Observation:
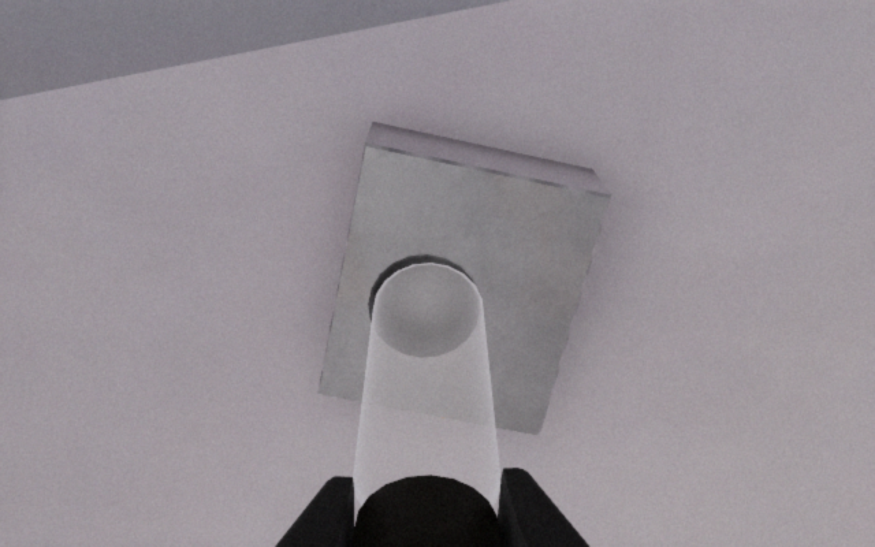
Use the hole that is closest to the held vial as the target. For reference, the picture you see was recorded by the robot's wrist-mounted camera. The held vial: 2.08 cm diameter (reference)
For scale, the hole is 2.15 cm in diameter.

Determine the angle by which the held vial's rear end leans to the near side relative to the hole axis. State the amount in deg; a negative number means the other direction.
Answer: -8
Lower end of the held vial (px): (428, 307)
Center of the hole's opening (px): (424, 307)
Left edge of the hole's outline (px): (368, 306)
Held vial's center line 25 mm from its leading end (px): (427, 385)
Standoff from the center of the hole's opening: 2 mm
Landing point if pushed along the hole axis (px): (428, 304)
